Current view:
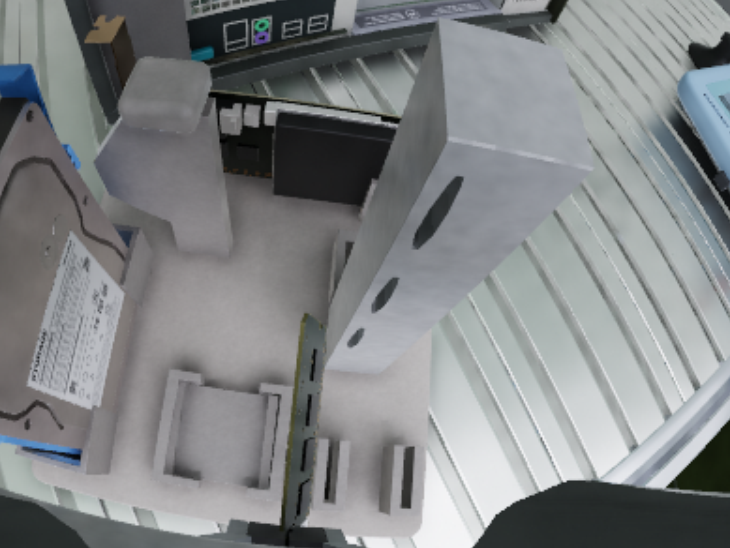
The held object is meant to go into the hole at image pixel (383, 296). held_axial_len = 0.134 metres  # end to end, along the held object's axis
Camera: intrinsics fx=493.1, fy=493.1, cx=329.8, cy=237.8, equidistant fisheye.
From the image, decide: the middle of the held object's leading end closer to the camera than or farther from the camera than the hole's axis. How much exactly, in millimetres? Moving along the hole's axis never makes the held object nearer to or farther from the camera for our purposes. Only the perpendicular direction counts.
closer, 7 mm

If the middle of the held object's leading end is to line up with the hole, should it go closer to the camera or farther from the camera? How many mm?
farther, 7 mm

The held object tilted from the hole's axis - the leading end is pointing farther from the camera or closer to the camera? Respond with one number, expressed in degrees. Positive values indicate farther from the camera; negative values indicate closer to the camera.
-9.3

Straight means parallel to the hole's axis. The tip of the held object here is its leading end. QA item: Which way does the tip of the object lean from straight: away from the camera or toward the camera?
The tip leans 9.3° toward the camera.

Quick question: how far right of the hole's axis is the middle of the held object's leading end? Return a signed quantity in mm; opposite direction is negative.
-20

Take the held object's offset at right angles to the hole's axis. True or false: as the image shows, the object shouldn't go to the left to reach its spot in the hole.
True

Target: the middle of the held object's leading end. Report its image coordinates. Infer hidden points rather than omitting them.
(316,320)

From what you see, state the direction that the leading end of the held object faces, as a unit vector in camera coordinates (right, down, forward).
[0.10, -0.95, 0.30]

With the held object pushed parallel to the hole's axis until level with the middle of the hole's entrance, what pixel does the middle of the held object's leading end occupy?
(319,284)
